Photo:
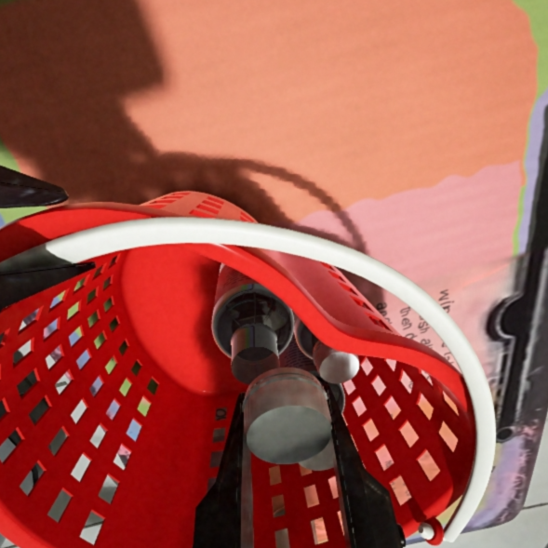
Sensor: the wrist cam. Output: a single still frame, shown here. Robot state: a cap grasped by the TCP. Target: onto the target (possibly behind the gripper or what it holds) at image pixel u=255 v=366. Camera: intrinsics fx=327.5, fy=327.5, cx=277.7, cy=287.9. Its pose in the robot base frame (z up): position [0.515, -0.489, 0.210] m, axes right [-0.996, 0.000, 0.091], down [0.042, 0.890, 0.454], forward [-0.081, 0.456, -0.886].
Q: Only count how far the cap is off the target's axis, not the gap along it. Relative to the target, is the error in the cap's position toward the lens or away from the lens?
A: Toward the lens
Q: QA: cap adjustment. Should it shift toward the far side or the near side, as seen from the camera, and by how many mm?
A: Far side, 5.2 mm
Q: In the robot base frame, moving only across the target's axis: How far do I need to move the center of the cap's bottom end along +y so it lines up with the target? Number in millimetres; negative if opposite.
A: +5.8
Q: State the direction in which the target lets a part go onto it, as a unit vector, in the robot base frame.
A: [0.00, 0.00, -1.00]
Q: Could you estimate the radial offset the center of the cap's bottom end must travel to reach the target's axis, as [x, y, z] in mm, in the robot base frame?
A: [9.4, 5.8, 0.0]
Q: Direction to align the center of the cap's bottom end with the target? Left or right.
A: left
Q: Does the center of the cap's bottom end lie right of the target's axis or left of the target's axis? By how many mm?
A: 9.7 mm right
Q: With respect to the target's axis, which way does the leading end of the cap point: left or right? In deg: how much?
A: 1 deg right
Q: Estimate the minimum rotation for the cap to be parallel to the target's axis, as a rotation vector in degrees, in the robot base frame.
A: [0, -1, 0]
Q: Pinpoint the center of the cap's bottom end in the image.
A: (284, 396)
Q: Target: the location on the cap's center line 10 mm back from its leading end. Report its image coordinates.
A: (287, 420)
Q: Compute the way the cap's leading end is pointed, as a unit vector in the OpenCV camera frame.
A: [-0.08, -0.46, 0.89]
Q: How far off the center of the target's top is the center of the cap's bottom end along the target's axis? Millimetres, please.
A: 23.5 mm
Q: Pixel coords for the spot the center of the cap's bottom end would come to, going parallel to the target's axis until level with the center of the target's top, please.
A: (278, 354)
